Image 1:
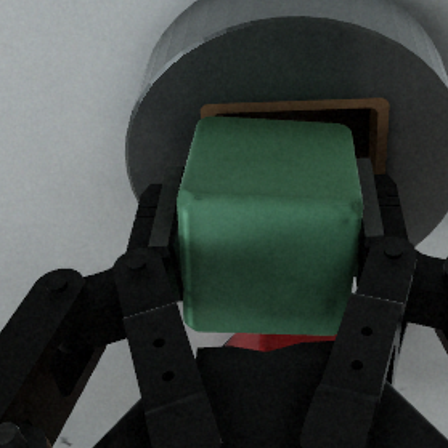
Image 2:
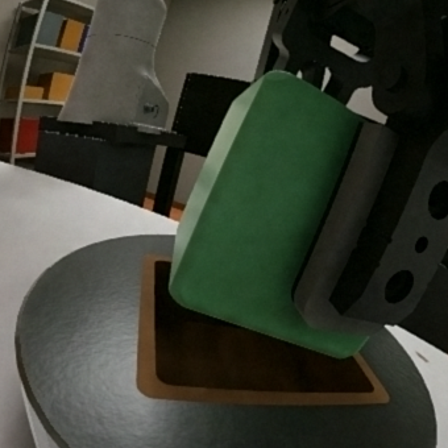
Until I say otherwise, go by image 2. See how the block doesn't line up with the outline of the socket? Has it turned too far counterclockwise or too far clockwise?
clockwise
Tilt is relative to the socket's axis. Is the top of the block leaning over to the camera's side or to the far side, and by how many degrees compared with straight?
To the far side, 4 degrees.
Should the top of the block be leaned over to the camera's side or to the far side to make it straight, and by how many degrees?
To the camera's side, 4 degrees.
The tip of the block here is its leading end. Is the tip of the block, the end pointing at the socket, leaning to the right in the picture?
No
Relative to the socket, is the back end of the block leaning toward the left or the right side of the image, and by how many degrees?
Toward the right side, 7 degrees
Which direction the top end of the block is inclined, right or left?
It is inclined to the right.
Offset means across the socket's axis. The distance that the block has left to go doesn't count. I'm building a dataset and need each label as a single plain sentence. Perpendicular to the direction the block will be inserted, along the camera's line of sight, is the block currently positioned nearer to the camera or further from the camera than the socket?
It is positioned further from the camera.
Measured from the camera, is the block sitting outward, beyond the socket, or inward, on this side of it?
Outward
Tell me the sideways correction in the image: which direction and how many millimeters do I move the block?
Right, 3.4 mm
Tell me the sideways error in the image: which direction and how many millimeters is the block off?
Left, 3.4 mm
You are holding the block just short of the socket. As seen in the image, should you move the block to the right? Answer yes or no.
Yes
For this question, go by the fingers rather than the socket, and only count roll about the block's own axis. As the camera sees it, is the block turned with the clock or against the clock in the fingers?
with
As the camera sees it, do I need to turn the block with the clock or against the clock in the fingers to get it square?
against
